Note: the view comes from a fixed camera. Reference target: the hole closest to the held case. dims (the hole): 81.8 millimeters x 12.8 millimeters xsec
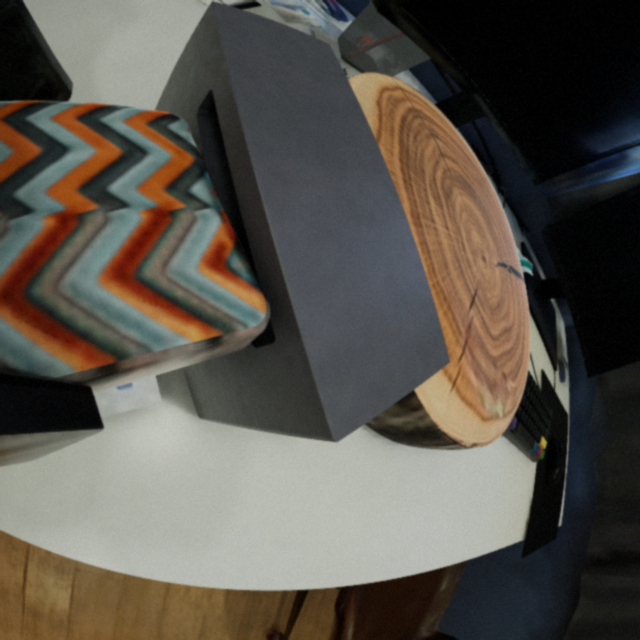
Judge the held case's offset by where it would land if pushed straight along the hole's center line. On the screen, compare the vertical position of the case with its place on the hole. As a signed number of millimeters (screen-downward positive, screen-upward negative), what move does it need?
-1.3 mm

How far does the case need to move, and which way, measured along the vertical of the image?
1.3 mm toward the top

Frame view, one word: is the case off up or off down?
down

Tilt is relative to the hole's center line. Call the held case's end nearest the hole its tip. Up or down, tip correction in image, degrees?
Up 4°

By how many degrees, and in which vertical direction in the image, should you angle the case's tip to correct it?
4° up

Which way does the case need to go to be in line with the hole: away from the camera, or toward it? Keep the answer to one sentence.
It needs to go toward the camera.

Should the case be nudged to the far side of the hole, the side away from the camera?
No

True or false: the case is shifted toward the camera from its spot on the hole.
False

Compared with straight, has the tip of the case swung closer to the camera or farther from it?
farther

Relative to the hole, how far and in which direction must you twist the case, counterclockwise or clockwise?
Twist it 14° clockwise.

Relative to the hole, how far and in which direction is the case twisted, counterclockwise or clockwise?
It's twisted 14° counterclockwise.

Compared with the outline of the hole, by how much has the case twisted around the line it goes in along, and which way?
Anticlockwise, 14°.
